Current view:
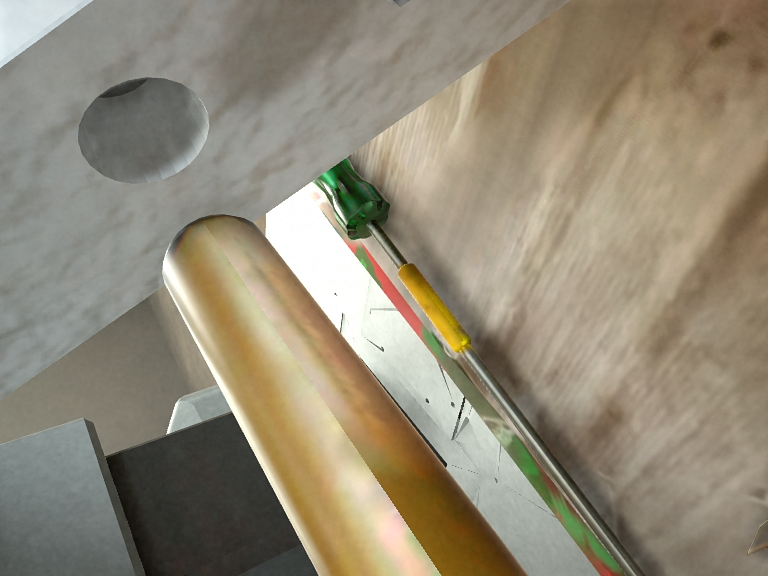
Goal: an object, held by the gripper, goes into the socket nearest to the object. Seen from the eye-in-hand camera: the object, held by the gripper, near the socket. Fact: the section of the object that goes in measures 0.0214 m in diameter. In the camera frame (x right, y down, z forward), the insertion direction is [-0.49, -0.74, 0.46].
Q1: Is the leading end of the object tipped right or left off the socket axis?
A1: left

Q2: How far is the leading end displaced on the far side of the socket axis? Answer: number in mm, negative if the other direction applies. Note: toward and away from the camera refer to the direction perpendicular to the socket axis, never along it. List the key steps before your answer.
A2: Leading end at (209, 250), socket at (147, 134)
Gap along the axis ≈ 26.5 mm
Pushed straight in, it lands at (166, 163)
Its miss has a component of 34.3 px away from the camera
Scale that way ≈ 3.76 px/mm
Offset = 34.3 / 3.76 = 9.1 mm
So: +9.1

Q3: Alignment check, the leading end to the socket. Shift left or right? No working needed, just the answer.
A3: left

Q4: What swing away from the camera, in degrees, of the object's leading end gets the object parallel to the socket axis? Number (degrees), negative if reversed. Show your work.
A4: If it were straight, the object would be seen about 52° from end-on
It's seen about 44° from end-on
Its back end leans 52 - 44 = 8° towards the camera, so its leading end points away from the camera
So: -8
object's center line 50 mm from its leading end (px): (336, 449)
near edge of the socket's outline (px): (121, 82)
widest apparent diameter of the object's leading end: 99 px
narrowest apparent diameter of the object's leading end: 71 px
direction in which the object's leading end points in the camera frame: [-0.54, -0.63, 0.55]
